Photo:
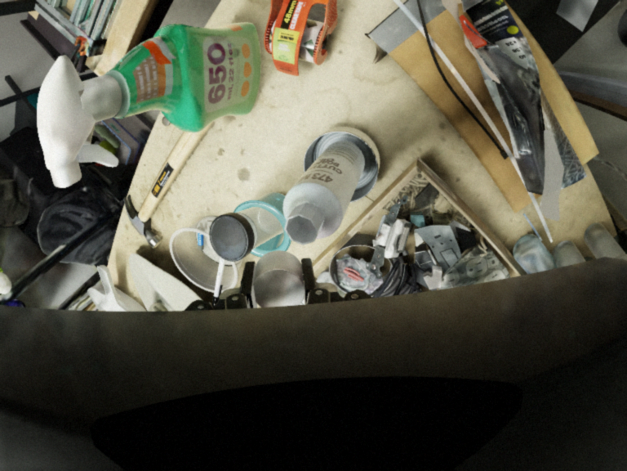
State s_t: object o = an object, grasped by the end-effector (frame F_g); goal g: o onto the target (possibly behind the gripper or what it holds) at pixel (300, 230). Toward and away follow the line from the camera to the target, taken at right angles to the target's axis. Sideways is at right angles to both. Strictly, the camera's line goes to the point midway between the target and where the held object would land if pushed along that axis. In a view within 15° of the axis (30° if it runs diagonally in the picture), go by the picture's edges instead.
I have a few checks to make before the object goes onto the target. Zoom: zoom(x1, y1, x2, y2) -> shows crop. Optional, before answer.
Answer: zoom(220, 170, 350, 300)
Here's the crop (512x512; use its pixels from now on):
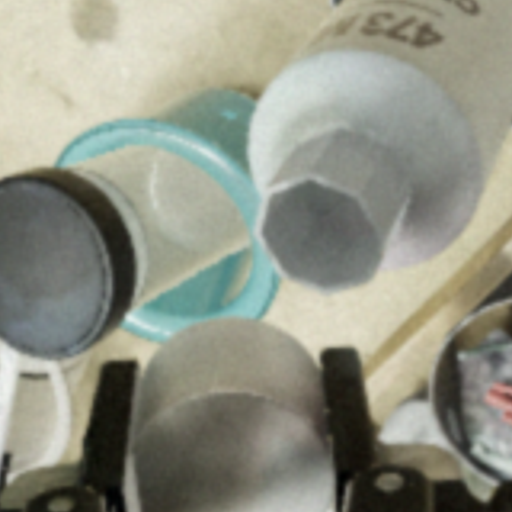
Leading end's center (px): (232, 400)
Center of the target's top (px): (318, 235)
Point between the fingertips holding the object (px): (232, 399)
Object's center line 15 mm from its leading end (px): (232, 446)
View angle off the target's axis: 36°
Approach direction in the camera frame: [0.28, -0.51, 0.81]
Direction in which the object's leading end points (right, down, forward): [-0.09, -0.39, 0.91]
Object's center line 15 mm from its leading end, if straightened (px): (199, 456)
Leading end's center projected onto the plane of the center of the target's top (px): (304, 280)
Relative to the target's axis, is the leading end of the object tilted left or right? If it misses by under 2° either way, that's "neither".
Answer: Left
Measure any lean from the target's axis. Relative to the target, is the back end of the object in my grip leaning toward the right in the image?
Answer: Yes
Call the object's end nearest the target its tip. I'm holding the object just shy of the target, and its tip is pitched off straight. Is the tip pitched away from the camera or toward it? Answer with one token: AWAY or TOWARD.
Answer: AWAY
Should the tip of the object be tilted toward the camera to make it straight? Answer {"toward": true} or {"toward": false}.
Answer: {"toward": true}
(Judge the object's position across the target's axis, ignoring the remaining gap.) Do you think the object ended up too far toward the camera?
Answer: No
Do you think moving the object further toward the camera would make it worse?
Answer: No
